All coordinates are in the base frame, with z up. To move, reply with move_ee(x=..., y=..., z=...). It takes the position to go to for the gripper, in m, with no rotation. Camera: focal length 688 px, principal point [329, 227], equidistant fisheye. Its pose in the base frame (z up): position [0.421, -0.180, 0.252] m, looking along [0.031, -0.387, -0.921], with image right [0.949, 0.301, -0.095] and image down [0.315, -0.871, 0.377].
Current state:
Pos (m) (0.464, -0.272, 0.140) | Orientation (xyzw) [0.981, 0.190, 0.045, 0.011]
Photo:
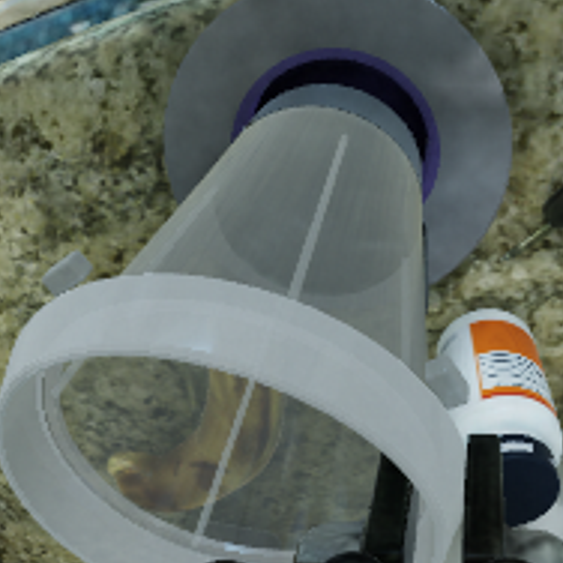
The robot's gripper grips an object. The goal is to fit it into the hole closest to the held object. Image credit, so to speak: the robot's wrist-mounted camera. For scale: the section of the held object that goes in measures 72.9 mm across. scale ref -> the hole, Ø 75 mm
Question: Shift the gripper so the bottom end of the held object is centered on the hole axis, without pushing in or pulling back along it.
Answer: move_ee(x=0.464, y=-0.268, z=0.140)
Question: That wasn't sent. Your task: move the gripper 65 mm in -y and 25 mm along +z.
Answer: move_ee(x=0.464, y=-0.337, z=0.165)
